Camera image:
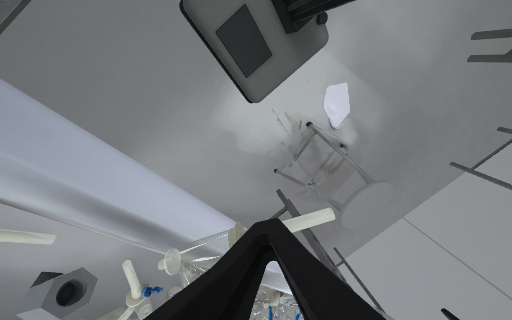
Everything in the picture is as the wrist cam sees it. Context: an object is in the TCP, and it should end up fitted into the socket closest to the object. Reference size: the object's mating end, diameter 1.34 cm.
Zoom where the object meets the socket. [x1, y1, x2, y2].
[0, 40, 280, 320]
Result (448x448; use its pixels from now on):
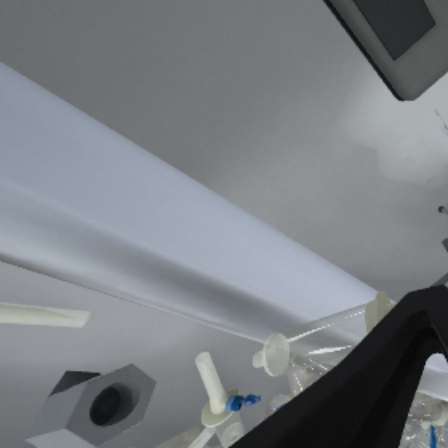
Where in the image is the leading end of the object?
(257,359)
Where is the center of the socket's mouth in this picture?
(116,402)
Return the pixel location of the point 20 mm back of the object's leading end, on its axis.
(310,343)
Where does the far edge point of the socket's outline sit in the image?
(139,395)
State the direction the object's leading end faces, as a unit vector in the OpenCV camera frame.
[-0.94, 0.32, 0.08]
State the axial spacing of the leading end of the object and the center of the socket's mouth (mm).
75.4
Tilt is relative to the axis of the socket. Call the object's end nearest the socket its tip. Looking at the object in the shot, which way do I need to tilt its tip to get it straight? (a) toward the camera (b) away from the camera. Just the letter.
b
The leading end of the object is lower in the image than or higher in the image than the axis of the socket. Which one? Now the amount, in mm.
0.2 mm higher
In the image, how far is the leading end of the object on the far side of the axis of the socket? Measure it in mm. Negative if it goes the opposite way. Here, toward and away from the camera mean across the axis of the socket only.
6.4
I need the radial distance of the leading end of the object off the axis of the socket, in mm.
6.4
